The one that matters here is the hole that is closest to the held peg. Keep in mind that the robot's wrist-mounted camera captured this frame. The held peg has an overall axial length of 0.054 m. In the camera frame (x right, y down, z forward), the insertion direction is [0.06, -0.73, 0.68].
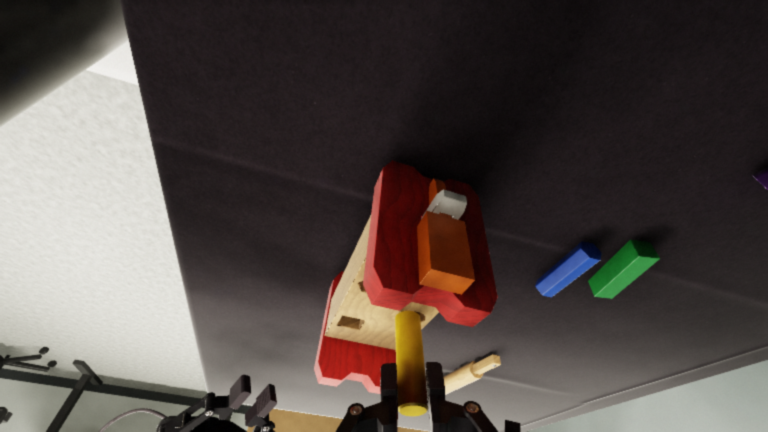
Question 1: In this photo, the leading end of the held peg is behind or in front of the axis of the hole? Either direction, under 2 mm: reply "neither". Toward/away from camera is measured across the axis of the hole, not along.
In front
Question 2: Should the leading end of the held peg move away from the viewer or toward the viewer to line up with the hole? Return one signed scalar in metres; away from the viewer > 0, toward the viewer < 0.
0.0039
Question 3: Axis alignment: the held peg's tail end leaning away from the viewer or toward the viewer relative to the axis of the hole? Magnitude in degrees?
7.0° toward
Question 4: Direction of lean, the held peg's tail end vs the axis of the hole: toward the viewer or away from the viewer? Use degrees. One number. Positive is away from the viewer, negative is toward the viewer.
-7.0
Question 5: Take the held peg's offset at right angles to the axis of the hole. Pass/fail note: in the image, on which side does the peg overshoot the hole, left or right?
Left
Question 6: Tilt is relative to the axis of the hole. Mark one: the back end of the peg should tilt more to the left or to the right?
left
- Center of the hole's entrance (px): (412,317)
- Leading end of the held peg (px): (407,316)
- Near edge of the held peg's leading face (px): (407,309)
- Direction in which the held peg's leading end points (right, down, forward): [0.00, -0.64, 0.77]
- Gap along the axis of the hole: 0.0015 m
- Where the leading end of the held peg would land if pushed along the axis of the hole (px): (407,314)
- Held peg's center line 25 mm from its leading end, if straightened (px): (406,357)
